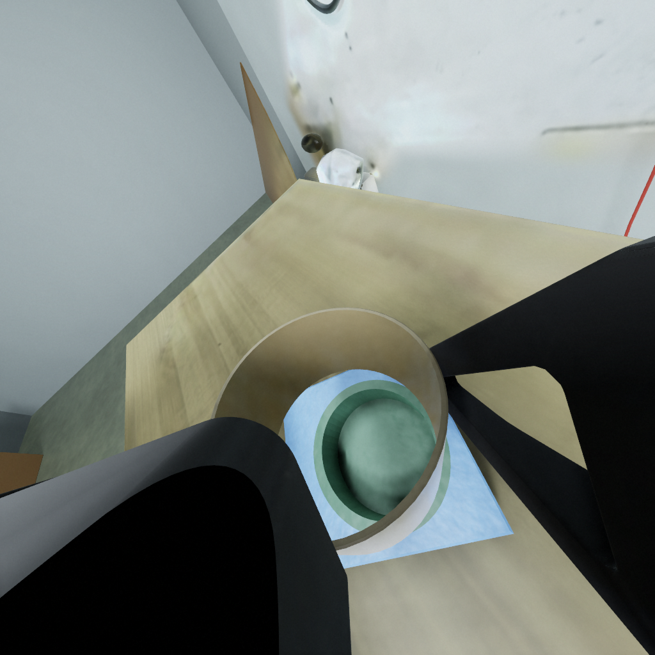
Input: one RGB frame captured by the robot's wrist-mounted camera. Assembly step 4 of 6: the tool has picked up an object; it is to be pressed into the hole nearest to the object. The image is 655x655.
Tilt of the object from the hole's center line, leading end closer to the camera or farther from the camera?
Farther

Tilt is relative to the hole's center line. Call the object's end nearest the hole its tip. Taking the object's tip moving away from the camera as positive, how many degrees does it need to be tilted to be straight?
-4.4°

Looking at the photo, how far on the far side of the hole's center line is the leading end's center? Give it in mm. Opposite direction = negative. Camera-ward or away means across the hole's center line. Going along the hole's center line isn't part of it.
-7.6

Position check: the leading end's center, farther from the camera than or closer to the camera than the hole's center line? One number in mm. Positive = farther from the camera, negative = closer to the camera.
-7.6
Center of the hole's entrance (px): (373, 446)
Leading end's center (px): (348, 438)
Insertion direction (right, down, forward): [0.45, 0.49, 0.75]
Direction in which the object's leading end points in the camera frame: [0.30, 0.67, 0.68]
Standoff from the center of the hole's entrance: 62.6 mm
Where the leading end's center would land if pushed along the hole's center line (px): (383, 451)
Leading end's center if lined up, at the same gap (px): (335, 432)
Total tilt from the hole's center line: 13.8 deg
